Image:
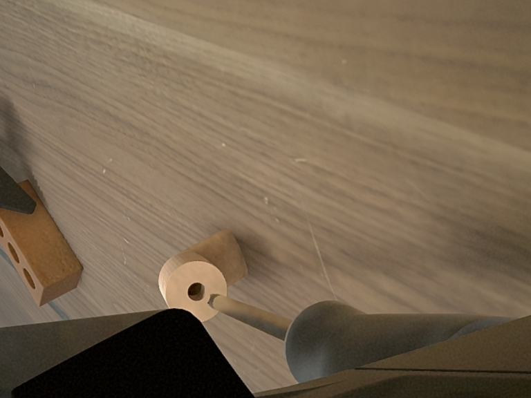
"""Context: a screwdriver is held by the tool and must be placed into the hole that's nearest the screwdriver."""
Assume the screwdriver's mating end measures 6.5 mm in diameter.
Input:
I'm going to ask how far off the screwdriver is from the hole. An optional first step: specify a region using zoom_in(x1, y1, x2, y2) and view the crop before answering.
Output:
zoom_in(140, 250, 240, 350)
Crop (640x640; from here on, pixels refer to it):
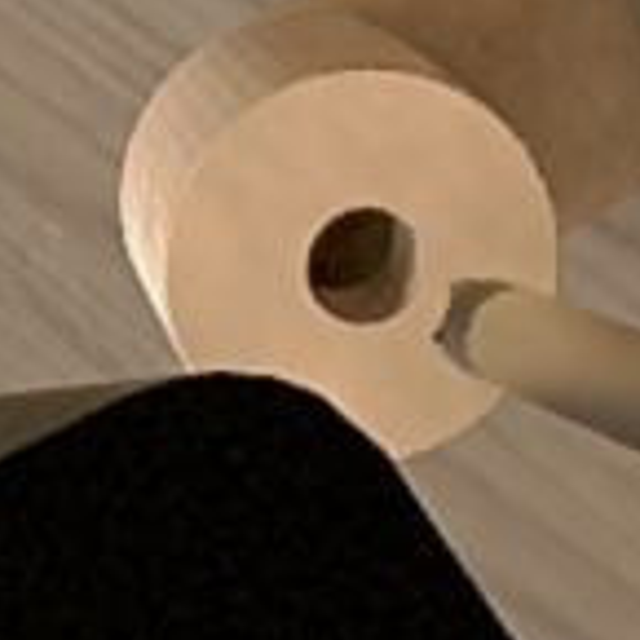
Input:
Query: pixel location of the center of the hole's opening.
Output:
(365, 266)
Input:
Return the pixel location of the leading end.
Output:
(461, 317)
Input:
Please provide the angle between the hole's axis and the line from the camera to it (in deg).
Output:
13°
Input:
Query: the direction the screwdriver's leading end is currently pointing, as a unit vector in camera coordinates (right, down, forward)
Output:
[-0.35, 0.05, 0.94]
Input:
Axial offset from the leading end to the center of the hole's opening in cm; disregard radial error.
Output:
Unclear when looking along the axis: about 0.10 to 2.90 cm. A look from the side would settle it.
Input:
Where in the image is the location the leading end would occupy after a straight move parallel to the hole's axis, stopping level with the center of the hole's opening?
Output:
(446, 300)
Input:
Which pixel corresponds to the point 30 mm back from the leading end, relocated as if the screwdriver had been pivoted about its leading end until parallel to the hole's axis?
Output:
(548, 411)
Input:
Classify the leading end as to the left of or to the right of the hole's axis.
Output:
right
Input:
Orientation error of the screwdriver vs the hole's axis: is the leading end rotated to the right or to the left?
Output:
left
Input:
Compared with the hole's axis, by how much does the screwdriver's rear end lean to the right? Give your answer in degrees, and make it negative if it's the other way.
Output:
5
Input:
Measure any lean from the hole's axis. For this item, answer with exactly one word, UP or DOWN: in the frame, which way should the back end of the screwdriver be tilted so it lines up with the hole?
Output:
DOWN
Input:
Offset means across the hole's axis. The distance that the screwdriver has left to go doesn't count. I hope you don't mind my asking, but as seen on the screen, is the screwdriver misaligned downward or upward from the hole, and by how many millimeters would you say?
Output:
Downward, 2.7 mm
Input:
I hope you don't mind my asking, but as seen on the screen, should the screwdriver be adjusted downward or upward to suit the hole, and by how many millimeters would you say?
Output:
Upward, 2.7 mm
